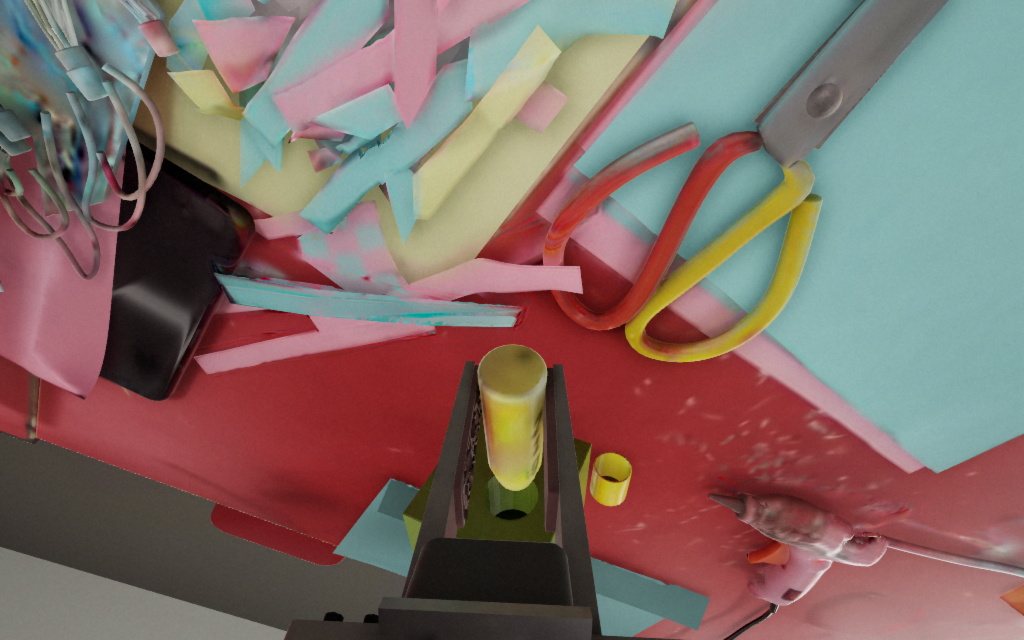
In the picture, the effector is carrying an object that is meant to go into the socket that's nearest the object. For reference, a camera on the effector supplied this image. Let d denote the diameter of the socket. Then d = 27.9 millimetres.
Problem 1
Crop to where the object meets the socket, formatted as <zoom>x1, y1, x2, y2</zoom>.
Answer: <zoom>410, 270, 680, 540</zoom>
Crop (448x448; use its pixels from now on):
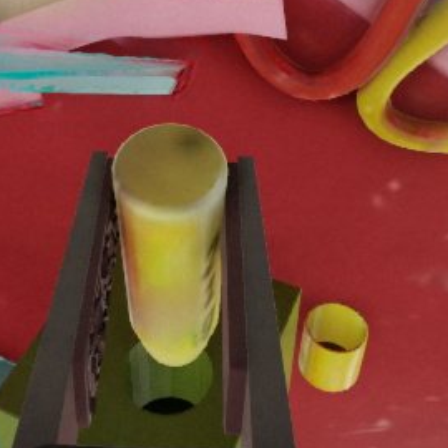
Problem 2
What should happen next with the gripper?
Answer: Tilt the object's back end 11° away from the viewer, pivoting on its leading end. Move the object 3 mm to the left and 4 mm away from the viewer. Then guide it straight in.
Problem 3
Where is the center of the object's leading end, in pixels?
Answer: (175, 336)
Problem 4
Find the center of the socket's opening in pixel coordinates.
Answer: (166, 372)
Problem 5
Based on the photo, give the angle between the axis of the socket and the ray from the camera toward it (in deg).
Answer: 33°
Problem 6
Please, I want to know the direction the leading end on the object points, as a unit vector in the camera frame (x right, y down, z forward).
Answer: [0.02, 0.67, 0.74]
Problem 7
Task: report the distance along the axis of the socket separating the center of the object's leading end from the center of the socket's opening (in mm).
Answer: 24 mm
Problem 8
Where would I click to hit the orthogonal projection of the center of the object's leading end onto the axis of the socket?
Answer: (165, 323)
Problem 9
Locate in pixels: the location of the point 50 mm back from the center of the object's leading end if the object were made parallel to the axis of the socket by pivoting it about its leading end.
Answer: (171, 212)
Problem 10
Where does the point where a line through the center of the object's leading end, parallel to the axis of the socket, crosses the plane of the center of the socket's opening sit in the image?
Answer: (176, 384)
